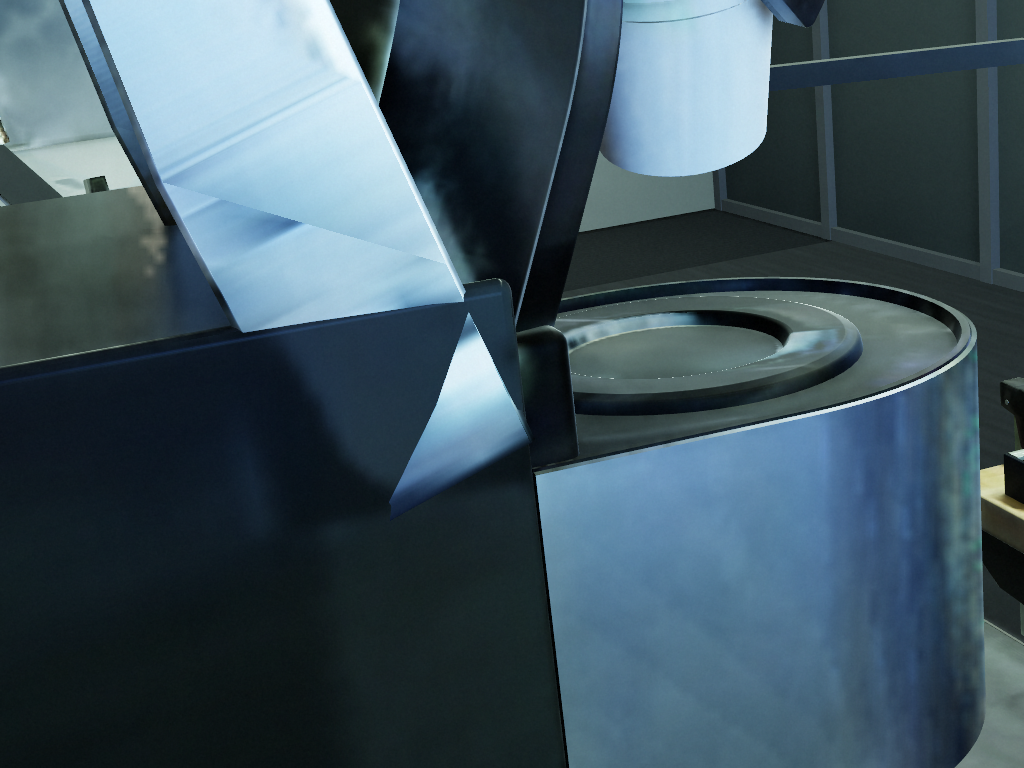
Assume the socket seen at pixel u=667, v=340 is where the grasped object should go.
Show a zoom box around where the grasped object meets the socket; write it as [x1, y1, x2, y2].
[480, 0, 990, 510]
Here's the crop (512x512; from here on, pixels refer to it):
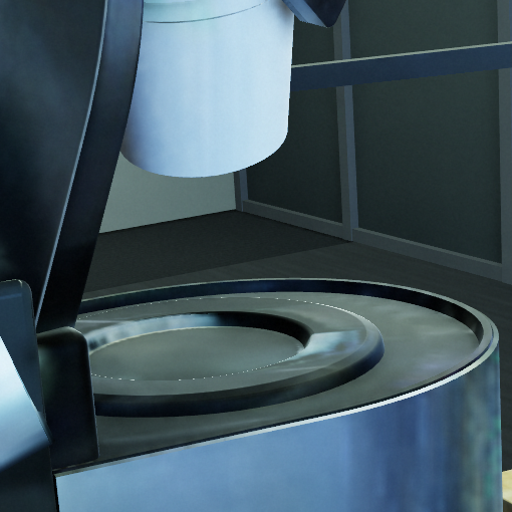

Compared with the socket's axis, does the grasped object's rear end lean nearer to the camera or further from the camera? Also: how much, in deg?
nearer, 21 deg

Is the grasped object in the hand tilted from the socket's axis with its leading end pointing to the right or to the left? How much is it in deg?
0 deg

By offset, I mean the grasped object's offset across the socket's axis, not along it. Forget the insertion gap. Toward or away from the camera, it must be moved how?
Toward the camera

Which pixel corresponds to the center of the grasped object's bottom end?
[202, 137]

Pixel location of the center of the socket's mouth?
[187, 341]

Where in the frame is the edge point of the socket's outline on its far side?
[186, 311]

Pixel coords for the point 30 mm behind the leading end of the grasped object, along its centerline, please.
[192, 8]

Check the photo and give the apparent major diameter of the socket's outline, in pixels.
245 px

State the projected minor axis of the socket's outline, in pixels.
65 px

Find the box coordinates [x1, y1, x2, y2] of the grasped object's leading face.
[118, 97, 287, 180]

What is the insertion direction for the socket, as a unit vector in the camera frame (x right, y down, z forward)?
[0.11, 0.95, 0.29]

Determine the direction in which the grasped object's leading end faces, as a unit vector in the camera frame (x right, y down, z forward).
[0.14, 0.78, 0.61]

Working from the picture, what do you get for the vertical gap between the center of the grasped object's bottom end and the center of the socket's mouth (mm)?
44.1 mm

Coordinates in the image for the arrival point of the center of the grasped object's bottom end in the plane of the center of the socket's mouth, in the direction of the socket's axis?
[216, 331]

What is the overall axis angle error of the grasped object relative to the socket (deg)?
21 deg
